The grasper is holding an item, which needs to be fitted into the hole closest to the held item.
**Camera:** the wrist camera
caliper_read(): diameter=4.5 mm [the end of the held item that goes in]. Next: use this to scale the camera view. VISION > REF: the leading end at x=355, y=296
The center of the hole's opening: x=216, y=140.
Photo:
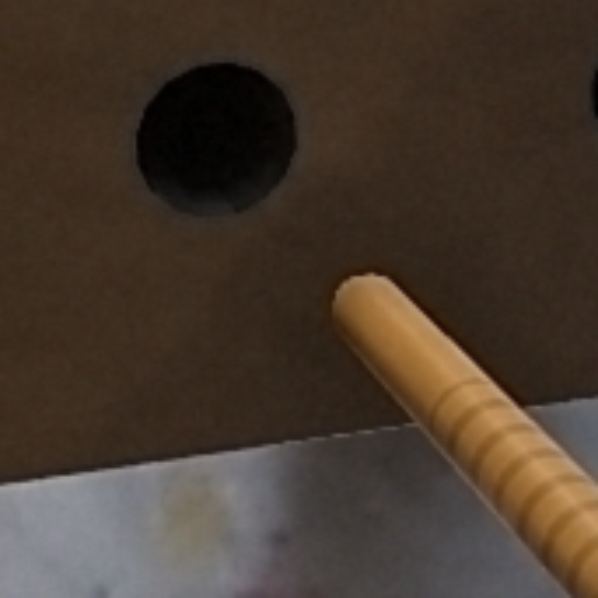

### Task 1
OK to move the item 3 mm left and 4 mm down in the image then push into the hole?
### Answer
No. That move goes the wrong way. Tilt the item's tail end 6.4 deg left and 4.2 deg up in the image, pivoting on its leading end. Move the item 3 mm left and 4 mm up in the image. Then slide it straight in.
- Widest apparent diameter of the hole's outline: 165 px
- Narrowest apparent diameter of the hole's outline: 149 px
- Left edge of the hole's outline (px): x=135, y=150
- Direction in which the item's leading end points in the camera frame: [-0.46, -0.40, 0.80]
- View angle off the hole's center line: 23.0 deg
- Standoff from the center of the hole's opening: 14 mm
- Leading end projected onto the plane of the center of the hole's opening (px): x=283, y=202
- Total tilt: 7.7 deg
